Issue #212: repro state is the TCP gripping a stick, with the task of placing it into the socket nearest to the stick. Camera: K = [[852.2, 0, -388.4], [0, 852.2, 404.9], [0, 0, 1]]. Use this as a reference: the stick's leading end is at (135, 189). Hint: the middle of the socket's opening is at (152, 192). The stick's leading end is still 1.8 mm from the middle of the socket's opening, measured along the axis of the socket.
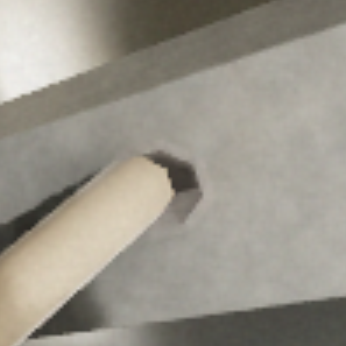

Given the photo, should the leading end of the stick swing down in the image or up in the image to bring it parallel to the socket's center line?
down

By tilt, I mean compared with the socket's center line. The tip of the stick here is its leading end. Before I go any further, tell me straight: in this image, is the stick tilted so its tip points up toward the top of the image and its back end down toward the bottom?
Yes

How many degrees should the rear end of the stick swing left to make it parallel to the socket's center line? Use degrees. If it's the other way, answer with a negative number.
-7

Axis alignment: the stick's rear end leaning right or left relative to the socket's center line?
left

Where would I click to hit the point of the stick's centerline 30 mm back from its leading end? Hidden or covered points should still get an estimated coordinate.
(32, 278)

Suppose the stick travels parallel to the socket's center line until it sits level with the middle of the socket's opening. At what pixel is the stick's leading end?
(139, 185)
